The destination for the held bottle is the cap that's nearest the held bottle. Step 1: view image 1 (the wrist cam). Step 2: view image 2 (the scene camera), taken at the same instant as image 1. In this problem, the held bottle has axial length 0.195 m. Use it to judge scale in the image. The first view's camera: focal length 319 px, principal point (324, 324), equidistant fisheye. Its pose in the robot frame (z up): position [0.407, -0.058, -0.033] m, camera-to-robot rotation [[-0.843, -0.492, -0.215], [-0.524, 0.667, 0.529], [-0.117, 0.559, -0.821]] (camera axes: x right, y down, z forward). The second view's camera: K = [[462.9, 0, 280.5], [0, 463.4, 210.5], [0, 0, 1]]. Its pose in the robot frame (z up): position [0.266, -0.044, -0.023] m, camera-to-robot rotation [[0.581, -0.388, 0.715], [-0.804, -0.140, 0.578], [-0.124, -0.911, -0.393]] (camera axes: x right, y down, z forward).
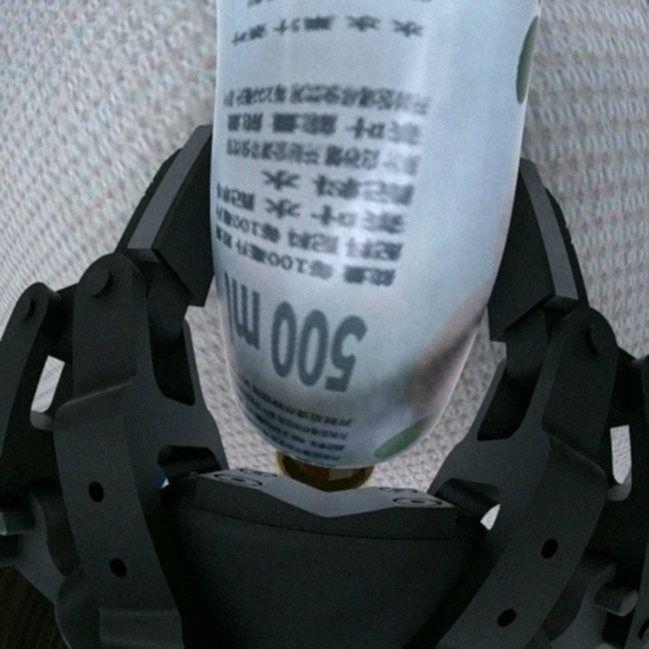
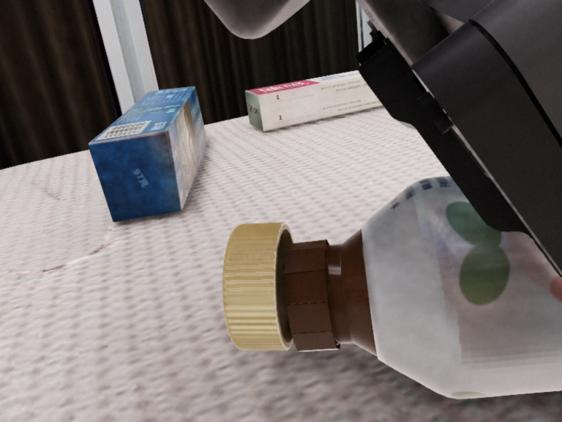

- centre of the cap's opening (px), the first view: (326, 452)
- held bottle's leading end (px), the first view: (330, 441)
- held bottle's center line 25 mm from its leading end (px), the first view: (336, 401)
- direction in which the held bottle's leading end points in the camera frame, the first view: [-0.05, 0.78, 0.62]
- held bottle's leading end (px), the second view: (296, 297)
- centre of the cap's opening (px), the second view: (288, 285)
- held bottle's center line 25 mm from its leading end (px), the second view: (379, 289)
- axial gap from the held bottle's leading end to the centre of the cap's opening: 2.3 mm
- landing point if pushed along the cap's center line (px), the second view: (289, 297)
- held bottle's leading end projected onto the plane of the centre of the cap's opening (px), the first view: (330, 444)
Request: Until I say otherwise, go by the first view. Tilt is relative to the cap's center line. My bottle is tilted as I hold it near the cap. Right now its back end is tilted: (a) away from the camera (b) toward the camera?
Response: b
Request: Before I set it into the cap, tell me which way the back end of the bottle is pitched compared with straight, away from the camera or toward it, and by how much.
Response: Toward the camera by 4°
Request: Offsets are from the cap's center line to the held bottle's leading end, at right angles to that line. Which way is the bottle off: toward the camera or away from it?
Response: Away from the camera, 3.8 mm.
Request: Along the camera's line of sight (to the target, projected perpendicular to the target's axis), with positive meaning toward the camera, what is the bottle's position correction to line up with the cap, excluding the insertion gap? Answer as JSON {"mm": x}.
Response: {"mm": 3.8}
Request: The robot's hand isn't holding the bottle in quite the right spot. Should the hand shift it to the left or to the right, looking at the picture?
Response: It should shift it to the left.
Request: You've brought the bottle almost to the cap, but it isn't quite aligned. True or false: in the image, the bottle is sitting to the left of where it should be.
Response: False
